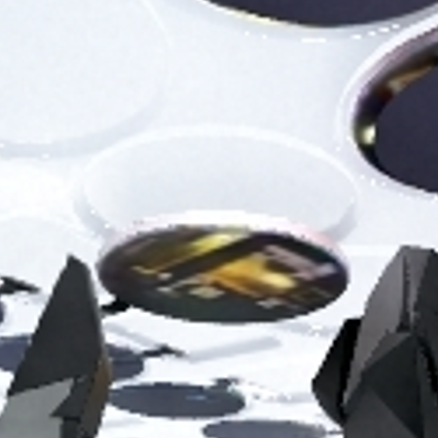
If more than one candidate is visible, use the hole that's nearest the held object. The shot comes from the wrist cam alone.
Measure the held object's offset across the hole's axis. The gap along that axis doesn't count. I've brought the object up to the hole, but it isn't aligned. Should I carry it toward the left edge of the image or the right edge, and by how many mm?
The left edge, 1.2 mm

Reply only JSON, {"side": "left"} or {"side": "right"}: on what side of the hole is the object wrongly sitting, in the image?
{"side": "right"}

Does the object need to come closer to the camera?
Yes.

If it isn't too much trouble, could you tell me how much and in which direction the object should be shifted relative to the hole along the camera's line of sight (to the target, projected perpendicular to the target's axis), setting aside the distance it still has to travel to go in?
12.4 mm toward the camera

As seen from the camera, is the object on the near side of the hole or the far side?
far
